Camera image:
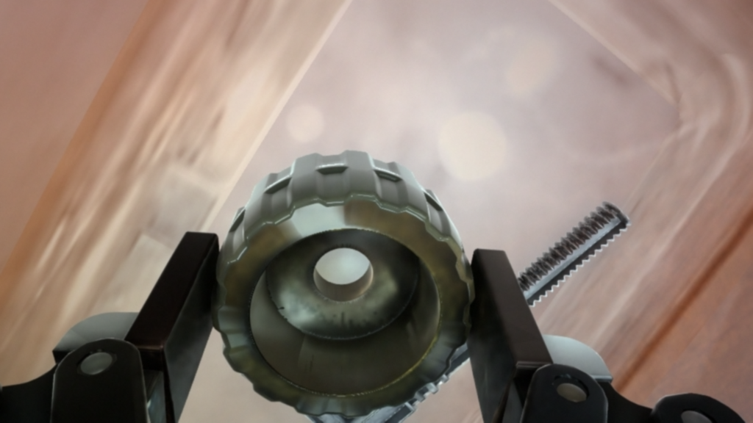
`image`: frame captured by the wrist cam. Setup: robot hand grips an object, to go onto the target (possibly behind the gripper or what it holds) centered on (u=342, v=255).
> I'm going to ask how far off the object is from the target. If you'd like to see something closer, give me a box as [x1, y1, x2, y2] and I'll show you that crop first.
[200, 83, 540, 423]
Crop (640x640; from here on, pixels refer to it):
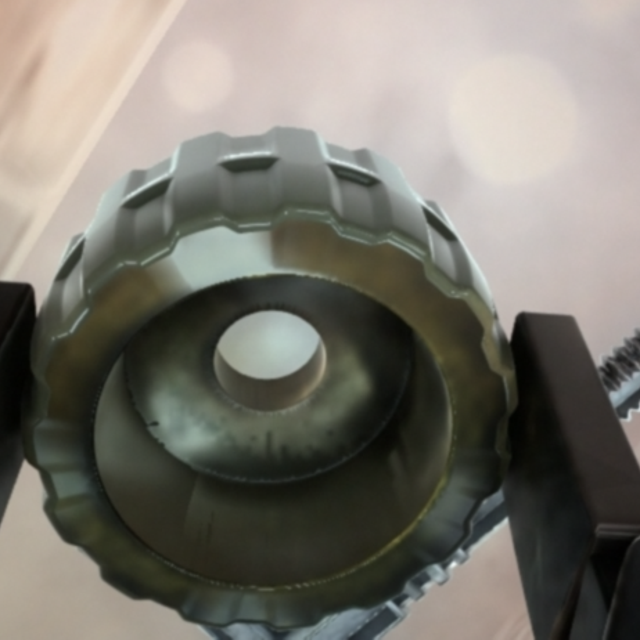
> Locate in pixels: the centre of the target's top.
(268, 325)
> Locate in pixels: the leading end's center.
(267, 329)
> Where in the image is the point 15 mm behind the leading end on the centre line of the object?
(271, 380)
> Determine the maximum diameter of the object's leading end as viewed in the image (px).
423
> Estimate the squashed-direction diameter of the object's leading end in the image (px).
379
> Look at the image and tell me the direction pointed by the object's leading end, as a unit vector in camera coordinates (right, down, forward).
[-0.10, -0.35, 0.93]
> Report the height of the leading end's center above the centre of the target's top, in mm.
3.0
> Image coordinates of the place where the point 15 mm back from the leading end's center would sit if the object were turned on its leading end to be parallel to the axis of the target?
(268, 372)
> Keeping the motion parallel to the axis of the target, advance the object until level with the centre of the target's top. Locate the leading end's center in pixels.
(267, 322)
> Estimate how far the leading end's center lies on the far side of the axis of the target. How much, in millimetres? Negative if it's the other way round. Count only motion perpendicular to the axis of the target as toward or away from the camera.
-0.5
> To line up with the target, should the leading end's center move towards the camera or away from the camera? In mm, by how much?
0.5 mm away
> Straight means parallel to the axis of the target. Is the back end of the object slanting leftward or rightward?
It slants rightward.
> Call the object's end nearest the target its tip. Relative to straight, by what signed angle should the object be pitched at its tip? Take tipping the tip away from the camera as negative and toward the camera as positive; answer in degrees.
-4°
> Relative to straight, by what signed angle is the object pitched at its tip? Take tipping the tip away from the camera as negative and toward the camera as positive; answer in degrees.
+4°
